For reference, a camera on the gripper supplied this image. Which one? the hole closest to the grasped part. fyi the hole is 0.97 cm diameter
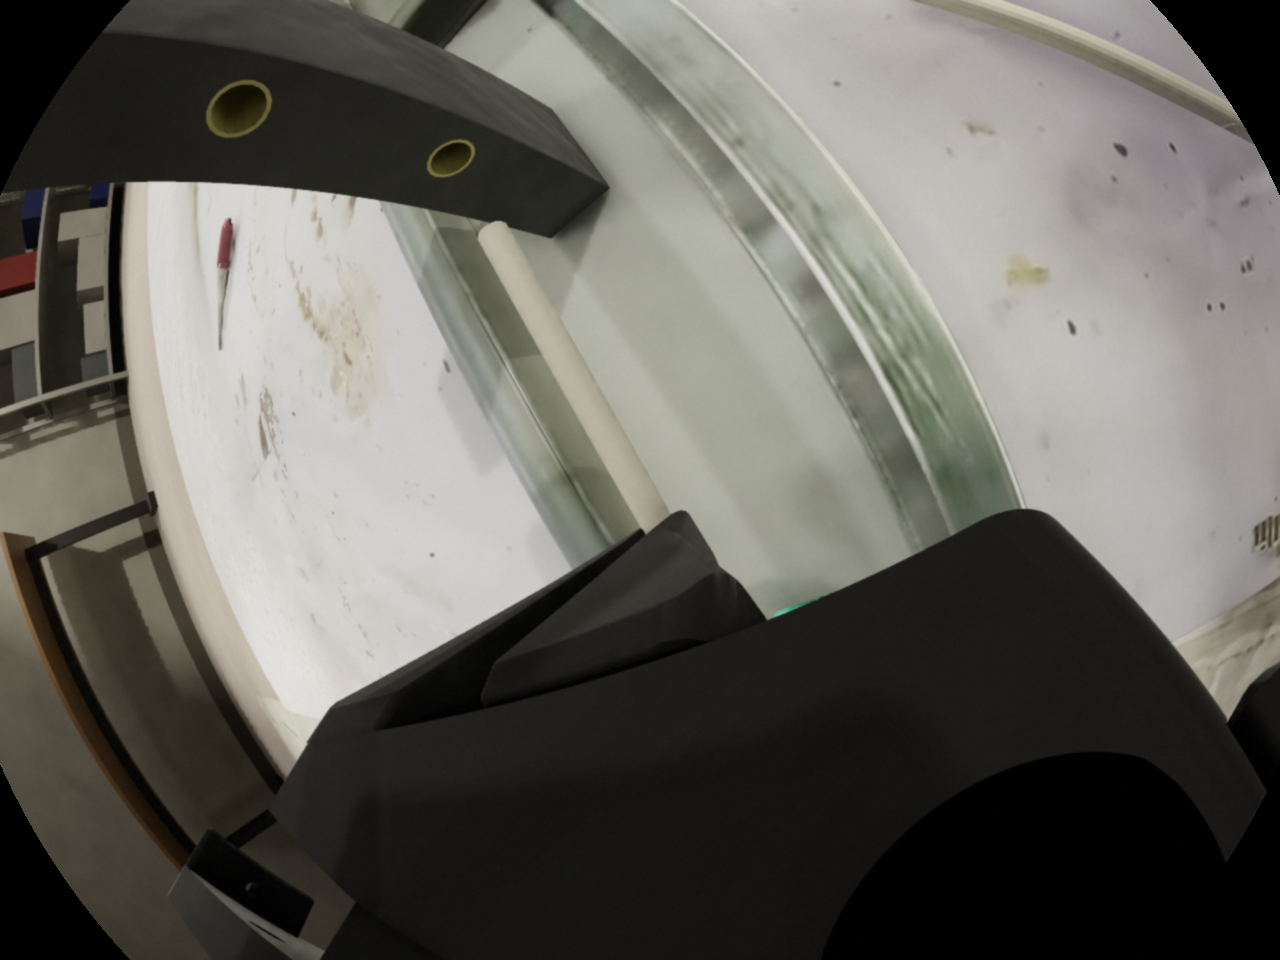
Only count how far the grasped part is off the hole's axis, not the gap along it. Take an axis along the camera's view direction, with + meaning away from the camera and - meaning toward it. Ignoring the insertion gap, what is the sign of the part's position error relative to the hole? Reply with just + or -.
+
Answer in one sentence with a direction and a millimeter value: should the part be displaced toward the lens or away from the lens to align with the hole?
It should be displaced 8.8 mm toward the lens.
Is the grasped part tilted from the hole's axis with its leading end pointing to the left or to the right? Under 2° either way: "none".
none
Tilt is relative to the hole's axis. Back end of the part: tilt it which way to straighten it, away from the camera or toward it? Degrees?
Toward the camera, 8°
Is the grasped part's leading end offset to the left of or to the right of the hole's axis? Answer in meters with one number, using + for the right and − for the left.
0.0000
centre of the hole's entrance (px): x=451, y=158
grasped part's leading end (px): x=491, y=229
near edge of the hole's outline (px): x=444, y=146
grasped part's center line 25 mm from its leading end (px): x=542, y=321
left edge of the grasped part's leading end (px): x=476, y=237
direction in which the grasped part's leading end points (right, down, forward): [-0.49, -0.86, -0.15]
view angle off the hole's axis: 47°
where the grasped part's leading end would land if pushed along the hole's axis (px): x=462, y=179
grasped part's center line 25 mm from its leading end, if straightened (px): x=540, y=317
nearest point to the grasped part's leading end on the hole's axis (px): x=480, y=210
